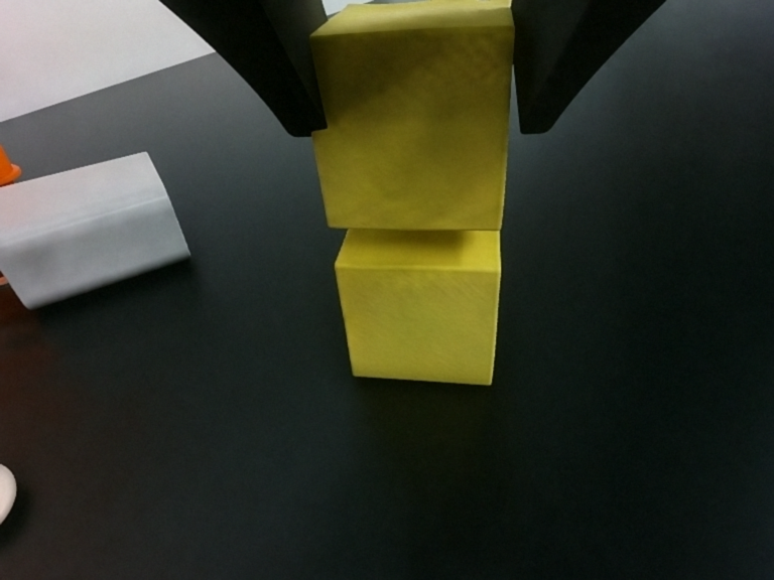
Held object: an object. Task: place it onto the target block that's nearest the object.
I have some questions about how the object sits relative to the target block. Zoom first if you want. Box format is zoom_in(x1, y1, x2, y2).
zoom_in(190, 0, 580, 390)
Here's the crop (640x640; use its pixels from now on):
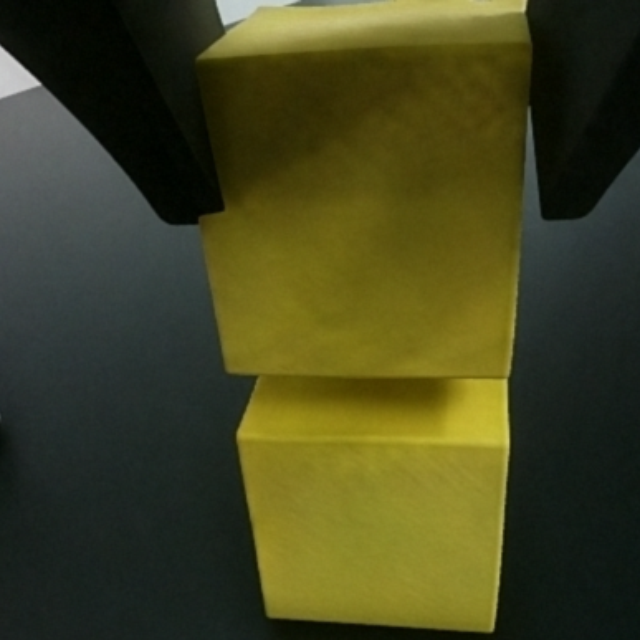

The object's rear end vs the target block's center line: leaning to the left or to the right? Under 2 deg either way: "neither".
neither

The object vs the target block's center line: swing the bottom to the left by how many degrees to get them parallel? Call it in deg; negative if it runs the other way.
0

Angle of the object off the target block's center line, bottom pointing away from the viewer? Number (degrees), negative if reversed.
0

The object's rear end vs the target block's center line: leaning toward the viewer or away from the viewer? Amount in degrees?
0 deg

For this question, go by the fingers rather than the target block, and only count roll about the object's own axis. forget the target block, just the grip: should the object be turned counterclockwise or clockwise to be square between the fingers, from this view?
counterclockwise

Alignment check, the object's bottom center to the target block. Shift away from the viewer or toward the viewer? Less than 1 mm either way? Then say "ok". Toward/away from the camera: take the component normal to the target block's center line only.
ok

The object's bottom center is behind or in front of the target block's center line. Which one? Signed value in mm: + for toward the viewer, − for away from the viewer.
+0.3

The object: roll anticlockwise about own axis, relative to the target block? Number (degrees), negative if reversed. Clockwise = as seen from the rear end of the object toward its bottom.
0

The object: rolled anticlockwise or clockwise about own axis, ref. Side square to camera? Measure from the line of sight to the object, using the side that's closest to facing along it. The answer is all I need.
clockwise
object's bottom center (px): (379, 314)
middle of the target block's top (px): (380, 366)
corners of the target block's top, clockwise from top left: (283, 310), (504, 310), (509, 441), (231, 433)
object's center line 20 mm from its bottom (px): (373, 158)
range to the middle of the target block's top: 11.5 cm
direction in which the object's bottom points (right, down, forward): [0.07, 0.80, 0.60]
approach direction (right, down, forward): [0.07, 0.79, 0.61]
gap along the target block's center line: 8.1 mm
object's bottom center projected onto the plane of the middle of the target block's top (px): (380, 367)
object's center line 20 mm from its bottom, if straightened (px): (373, 159)
